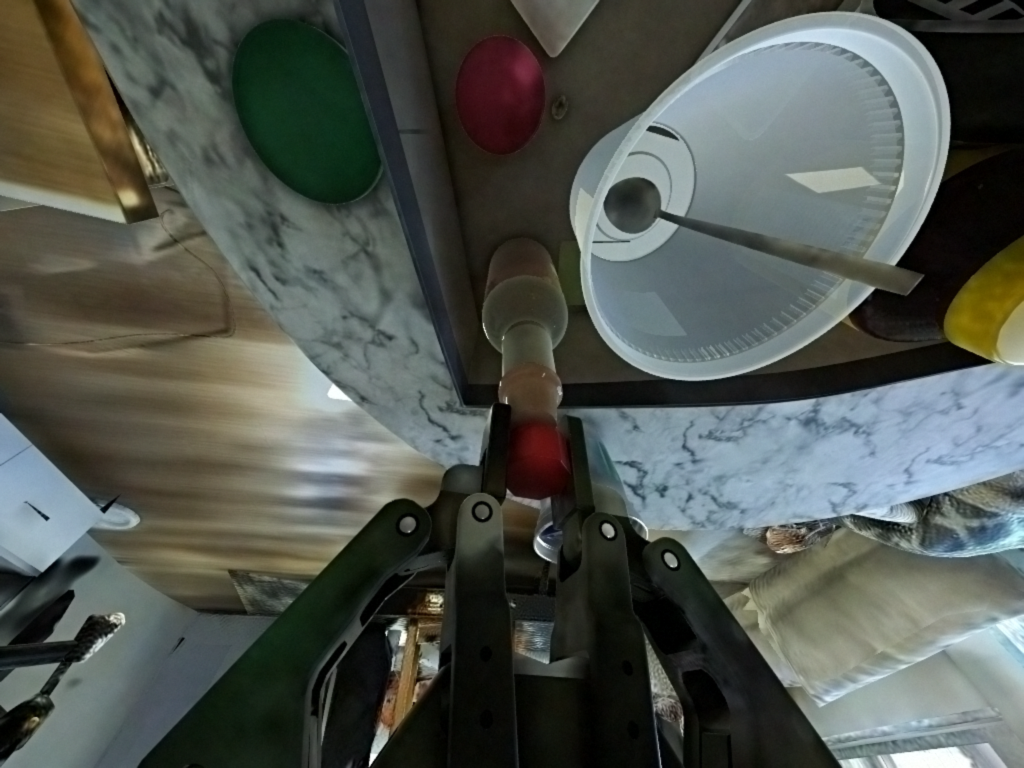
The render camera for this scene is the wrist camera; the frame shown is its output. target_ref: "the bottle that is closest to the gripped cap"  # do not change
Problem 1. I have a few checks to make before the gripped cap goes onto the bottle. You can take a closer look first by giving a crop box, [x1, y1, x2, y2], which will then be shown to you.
[480, 390, 590, 500]
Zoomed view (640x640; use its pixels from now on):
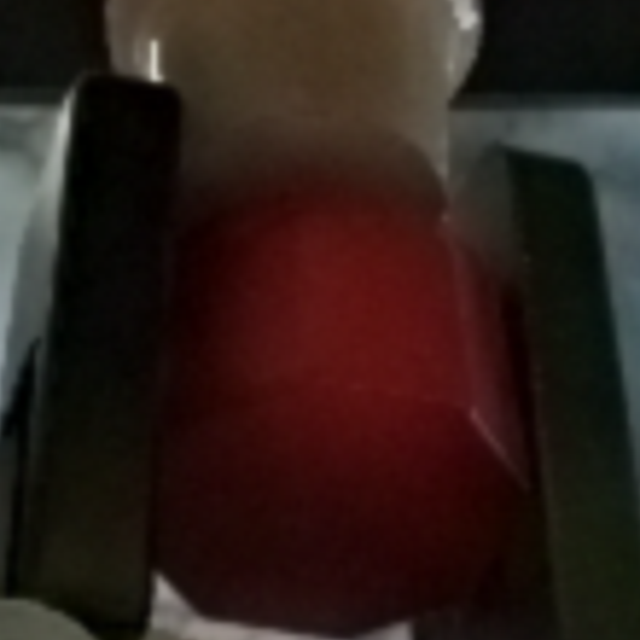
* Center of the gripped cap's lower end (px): [314, 326]
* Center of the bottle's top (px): [307, 216]
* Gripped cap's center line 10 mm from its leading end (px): [323, 451]
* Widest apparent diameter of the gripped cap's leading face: 366 px
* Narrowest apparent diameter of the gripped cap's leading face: 254 px
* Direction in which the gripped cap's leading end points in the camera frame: [0.00, -0.60, 0.80]
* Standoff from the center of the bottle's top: 2.3 mm
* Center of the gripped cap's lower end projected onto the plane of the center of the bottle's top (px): [313, 299]
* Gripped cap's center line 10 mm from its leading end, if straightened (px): [323, 452]

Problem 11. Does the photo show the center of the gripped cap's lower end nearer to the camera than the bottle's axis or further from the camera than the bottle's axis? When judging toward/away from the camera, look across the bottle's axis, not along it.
Further

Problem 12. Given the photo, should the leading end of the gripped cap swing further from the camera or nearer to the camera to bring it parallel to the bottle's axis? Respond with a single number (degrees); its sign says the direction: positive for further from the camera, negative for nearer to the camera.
-1

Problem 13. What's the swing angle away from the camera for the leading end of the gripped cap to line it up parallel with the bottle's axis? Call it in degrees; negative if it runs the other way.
-1
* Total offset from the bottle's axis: 7.6 mm
